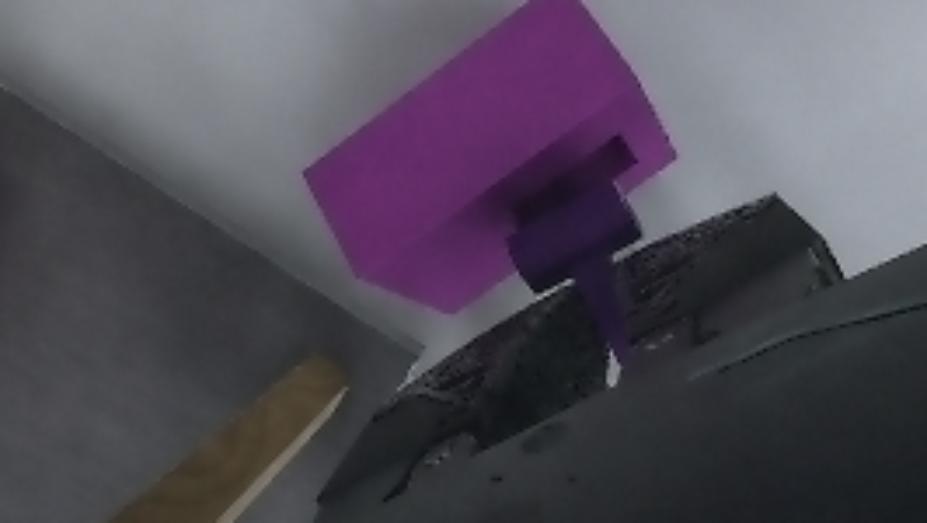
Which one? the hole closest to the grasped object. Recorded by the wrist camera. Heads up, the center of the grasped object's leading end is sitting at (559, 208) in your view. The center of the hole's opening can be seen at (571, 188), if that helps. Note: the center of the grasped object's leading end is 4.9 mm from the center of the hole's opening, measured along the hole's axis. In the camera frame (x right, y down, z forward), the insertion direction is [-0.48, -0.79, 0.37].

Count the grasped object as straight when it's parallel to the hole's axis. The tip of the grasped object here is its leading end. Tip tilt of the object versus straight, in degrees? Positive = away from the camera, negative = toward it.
-18°
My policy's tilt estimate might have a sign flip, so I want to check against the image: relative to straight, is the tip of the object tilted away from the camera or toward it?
The tip is tilted toward the camera.
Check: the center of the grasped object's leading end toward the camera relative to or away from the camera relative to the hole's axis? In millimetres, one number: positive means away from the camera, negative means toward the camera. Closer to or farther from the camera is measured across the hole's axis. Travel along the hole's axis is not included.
-6.7
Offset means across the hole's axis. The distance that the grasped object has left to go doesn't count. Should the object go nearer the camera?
No
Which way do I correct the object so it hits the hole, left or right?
right
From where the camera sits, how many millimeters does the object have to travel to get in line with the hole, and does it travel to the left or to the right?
4.2 mm, to the right
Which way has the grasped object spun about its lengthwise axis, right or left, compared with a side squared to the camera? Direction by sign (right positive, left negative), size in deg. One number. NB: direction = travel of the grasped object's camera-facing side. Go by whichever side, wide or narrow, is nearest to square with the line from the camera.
-8
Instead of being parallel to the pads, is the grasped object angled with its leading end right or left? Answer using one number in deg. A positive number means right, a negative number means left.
0
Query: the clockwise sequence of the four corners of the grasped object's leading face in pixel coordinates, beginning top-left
(503, 238), (610, 177), (614, 178), (512, 237)
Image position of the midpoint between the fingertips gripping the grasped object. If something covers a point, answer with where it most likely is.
(614, 302)
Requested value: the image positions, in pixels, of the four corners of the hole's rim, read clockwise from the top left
(500, 217), (619, 132), (639, 161), (529, 239)
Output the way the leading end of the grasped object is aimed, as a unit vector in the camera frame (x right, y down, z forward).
[-0.48, -0.87, 0.06]
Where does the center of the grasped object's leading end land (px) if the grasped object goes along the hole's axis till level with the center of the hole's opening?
(547, 189)
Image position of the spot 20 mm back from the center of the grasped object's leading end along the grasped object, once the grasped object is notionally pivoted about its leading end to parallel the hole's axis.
(612, 290)
